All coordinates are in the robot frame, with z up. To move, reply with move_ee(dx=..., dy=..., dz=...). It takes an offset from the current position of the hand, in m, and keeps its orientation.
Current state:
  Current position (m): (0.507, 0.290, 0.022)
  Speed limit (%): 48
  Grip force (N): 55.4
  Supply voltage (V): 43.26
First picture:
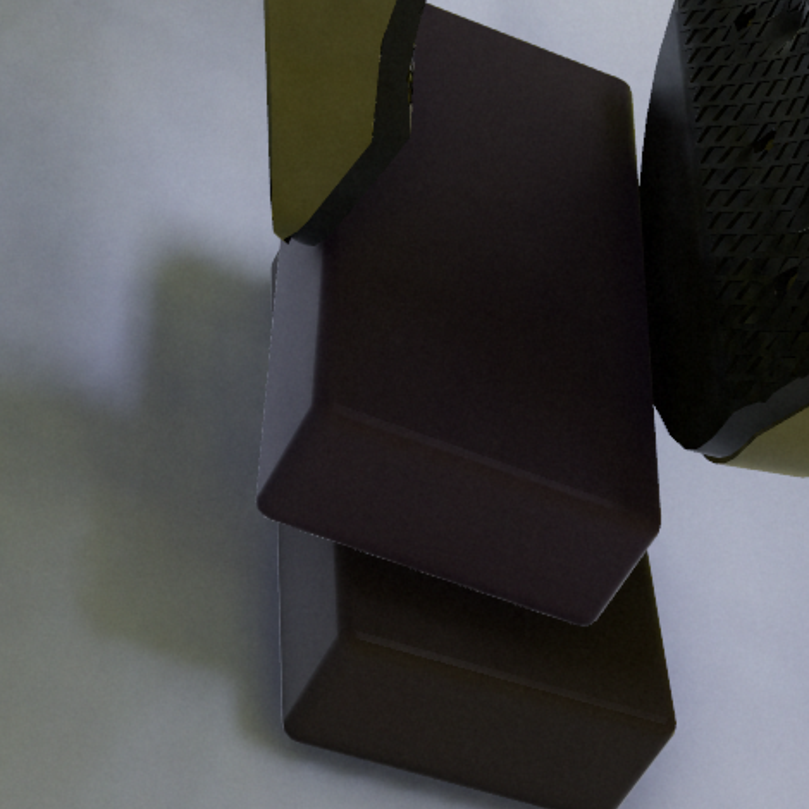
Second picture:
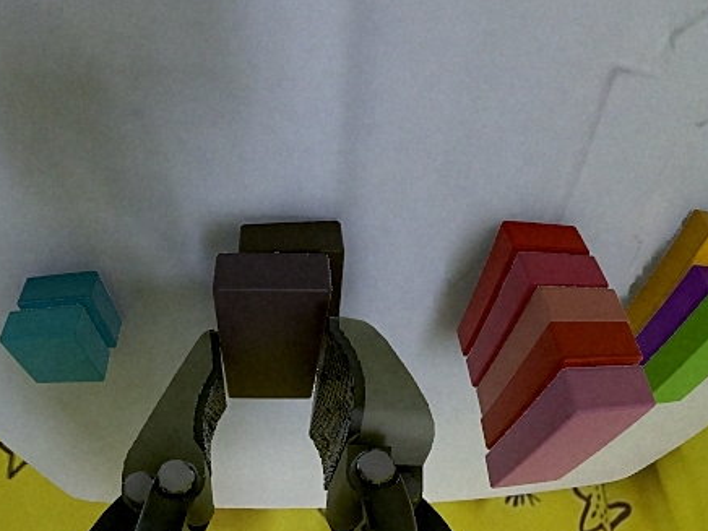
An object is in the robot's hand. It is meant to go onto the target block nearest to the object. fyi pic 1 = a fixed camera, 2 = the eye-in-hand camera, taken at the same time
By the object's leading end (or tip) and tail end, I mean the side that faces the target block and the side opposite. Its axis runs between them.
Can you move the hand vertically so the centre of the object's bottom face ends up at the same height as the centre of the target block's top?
move_ee(dx=0.000, dy=0.000, dz=-0.004)
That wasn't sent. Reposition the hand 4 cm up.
move_ee(dx=0.000, dy=0.000, dz=0.040)
